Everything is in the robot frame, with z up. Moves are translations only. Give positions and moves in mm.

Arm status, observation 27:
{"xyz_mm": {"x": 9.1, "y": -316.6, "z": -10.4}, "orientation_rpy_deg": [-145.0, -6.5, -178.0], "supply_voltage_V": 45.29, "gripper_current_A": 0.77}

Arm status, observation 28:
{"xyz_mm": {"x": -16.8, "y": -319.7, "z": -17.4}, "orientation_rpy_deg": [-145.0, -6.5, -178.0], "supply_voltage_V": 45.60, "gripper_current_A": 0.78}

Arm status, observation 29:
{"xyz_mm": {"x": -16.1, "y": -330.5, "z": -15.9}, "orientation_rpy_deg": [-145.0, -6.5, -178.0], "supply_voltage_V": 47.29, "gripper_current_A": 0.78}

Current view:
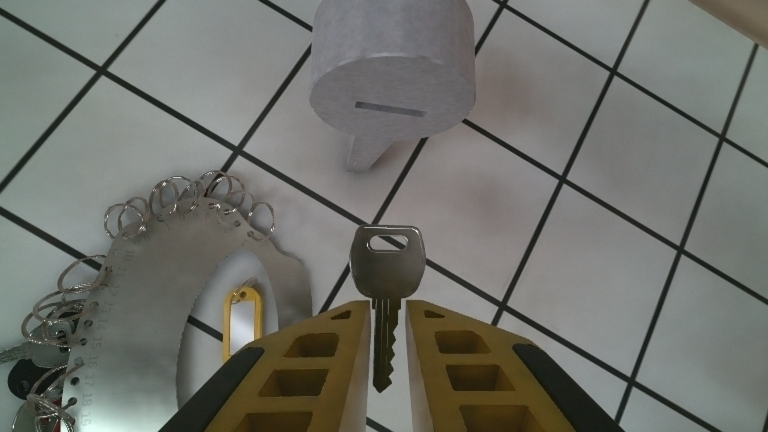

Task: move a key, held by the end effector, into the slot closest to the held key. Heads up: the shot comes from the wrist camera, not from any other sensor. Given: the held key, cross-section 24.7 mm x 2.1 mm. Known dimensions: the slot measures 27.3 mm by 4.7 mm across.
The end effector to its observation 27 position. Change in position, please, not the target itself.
{"x": 25.2, "y": 13.9, "z": 5.5}

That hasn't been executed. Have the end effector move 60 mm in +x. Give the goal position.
{"x": 43.9, "y": -330.5, "z": -15.9}
